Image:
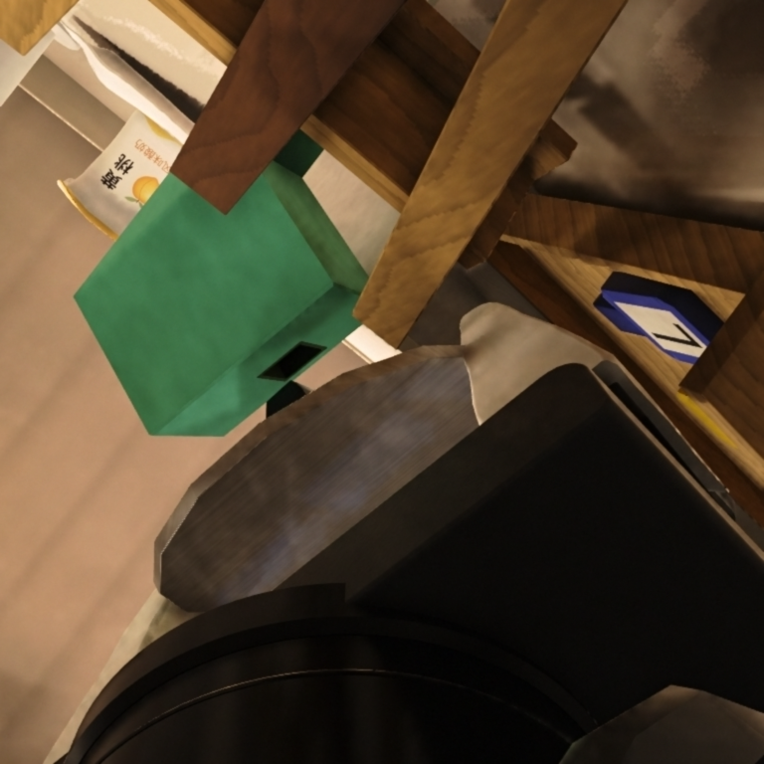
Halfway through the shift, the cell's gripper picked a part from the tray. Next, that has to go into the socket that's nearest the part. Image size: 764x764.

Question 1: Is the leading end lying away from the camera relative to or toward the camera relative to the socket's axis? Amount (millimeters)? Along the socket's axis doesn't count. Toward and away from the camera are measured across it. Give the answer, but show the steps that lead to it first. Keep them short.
Leading end at (287, 394), socket at (292, 362)
Gap along the axis ≈ 6.6 mm
Pushed straight in, it lands at (271, 368)
Its miss has a component of 6.0 px toward the camera
Scale that way ≈ 1.68 px/mm
Offset = 6.0 / 1.68 = 3.6 mm
Final answer: toward, 3.6 mm

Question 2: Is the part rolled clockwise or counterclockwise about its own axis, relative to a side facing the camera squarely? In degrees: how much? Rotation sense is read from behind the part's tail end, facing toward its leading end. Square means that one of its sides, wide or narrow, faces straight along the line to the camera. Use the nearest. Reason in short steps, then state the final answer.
Across its leading end, its midline runs from (272, 406) to (301, 381)
Square to the camera, that would run from (269, 404) to (304, 383)
So it's rolled about 20° counterclockwise
Final answer: counterclockwise, 20°

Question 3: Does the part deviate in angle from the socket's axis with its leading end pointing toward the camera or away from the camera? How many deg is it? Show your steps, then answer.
If it were straight, the part would be seen about 71° from end-on
It's seen about 61° from end-on
Its tail end leans 71 - 61 = 10° toward the camera, so its leading end points away from the camera
Final answer: away, 10°

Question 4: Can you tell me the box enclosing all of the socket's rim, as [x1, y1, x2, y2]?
[261, 344, 323, 378]

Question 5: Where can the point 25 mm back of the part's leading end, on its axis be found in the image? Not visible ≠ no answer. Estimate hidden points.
(347, 491)

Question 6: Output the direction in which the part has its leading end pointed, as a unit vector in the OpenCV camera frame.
[-0.51, -0.73, 0.45]

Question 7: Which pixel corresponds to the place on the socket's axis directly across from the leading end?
(308, 387)

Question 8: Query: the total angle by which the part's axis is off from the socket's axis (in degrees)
11°
